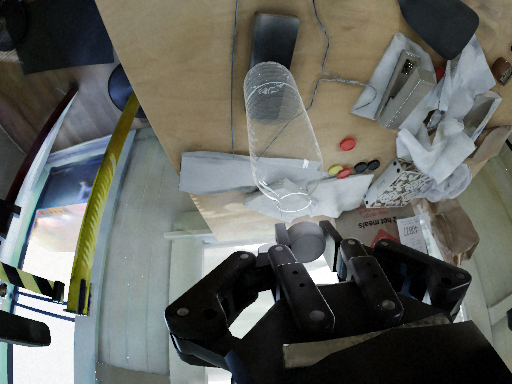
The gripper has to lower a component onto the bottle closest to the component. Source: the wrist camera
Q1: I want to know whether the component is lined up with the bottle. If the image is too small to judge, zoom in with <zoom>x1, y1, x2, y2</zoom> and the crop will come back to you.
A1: <zoom>220, 170, 340, 290</zoom>
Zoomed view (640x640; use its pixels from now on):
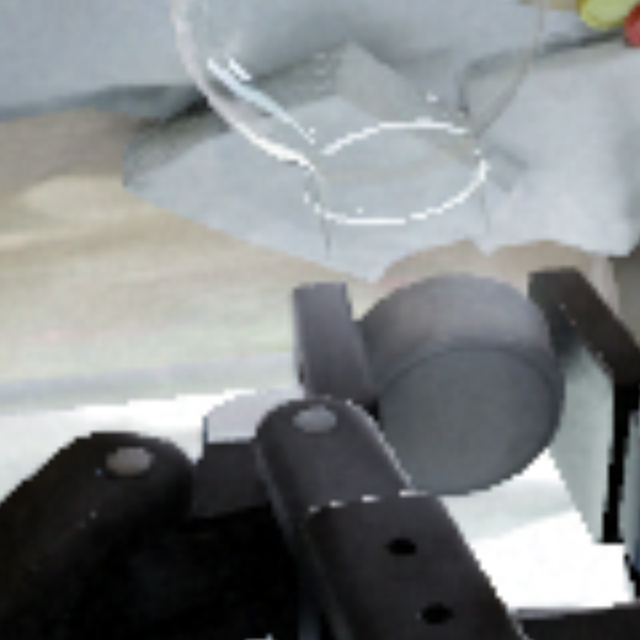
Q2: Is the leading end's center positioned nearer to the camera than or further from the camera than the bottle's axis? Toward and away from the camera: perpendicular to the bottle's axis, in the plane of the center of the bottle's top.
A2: nearer
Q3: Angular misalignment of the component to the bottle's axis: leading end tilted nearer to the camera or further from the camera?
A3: further
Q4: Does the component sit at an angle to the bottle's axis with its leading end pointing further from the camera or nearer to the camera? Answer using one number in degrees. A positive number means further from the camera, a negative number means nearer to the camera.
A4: 29.9
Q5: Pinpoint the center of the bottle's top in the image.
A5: (397, 182)
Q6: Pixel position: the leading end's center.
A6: (444, 363)
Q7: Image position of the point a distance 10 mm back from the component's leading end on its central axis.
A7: (458, 412)
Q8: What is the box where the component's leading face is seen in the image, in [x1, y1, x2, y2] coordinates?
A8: [336, 273, 550, 445]
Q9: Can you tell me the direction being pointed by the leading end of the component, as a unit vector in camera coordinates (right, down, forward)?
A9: [-0.01, -0.45, 0.89]
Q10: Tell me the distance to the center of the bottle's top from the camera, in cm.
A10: 18.7 cm
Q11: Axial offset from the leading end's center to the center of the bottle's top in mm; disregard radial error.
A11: 32 mm
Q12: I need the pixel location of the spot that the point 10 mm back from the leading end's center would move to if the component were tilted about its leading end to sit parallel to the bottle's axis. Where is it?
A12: (457, 435)
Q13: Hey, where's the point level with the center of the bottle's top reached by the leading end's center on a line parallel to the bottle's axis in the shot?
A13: (405, 156)
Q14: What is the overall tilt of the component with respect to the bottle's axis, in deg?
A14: 30.1°
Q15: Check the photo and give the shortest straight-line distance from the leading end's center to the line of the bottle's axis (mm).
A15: 7 mm
